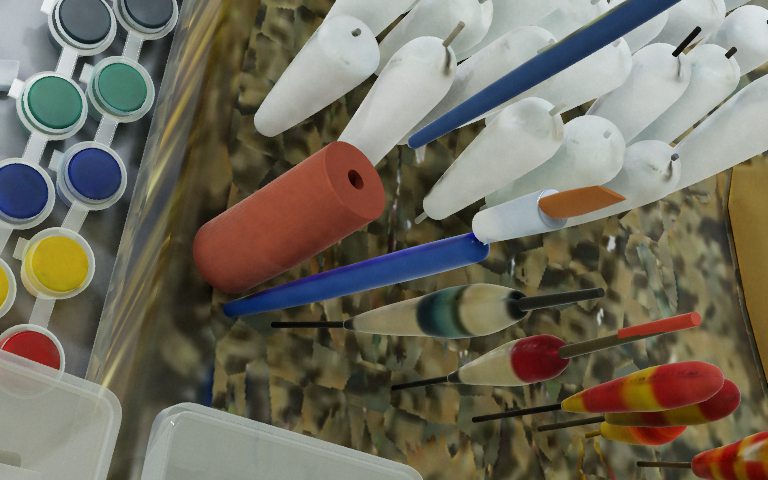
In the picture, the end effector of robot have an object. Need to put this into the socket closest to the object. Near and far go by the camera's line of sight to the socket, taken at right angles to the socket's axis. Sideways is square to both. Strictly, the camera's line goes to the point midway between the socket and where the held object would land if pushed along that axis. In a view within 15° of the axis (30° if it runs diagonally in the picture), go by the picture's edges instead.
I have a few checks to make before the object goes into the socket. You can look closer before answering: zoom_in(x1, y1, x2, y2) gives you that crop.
zoom_in(340, 60, 540, 260)
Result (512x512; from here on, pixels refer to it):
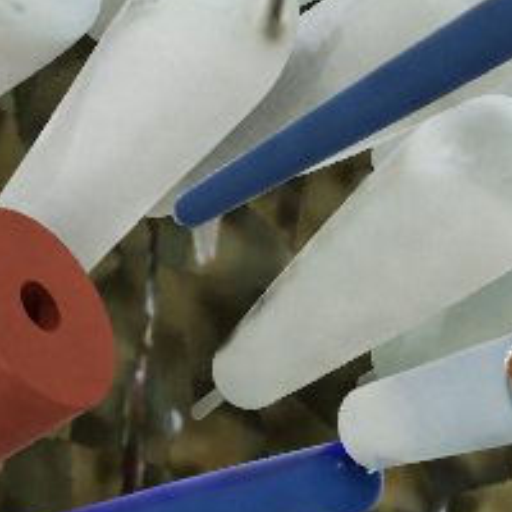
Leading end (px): x=178, y=217
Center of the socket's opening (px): x=40, y=306
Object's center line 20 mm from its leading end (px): x=345, y=116
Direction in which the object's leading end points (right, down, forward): [-0.70, 0.38, 0.61]
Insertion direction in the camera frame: [-0.73, 0.42, 0.53]
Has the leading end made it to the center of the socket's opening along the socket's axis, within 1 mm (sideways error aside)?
No
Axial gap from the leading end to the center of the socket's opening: 18.6 mm
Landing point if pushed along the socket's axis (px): x=27, y=312
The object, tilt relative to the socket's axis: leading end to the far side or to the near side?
Far side
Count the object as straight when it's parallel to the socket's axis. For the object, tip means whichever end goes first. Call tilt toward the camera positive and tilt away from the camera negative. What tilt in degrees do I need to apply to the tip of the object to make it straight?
+5°
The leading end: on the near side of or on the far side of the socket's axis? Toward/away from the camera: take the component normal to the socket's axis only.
Near side
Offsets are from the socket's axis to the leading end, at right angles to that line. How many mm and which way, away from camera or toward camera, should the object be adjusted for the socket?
2.5 mm away from the camera.
